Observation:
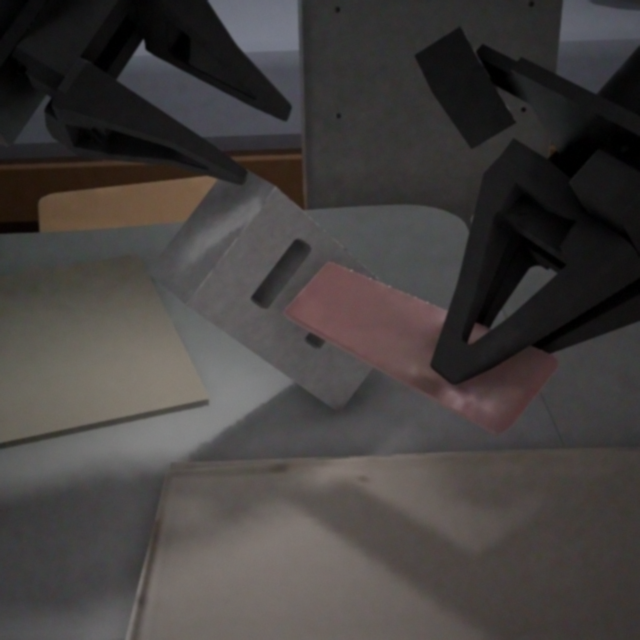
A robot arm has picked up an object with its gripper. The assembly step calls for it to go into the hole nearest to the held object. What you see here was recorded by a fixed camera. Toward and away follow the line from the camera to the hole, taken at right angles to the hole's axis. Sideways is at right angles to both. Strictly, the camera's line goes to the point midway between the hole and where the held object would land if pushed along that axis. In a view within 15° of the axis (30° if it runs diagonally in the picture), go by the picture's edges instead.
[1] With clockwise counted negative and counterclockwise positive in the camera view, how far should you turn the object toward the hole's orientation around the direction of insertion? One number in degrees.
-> +12.6°
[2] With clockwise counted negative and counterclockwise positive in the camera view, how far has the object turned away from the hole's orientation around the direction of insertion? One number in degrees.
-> -12.6°
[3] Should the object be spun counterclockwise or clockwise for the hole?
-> Counterclockwise
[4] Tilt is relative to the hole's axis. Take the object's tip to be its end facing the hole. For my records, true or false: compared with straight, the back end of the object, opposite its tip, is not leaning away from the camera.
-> False
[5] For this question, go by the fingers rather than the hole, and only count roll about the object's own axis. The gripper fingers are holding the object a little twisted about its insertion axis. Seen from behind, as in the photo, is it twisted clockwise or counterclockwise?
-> Clockwise
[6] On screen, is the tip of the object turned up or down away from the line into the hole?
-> down
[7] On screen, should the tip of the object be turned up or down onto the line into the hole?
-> up
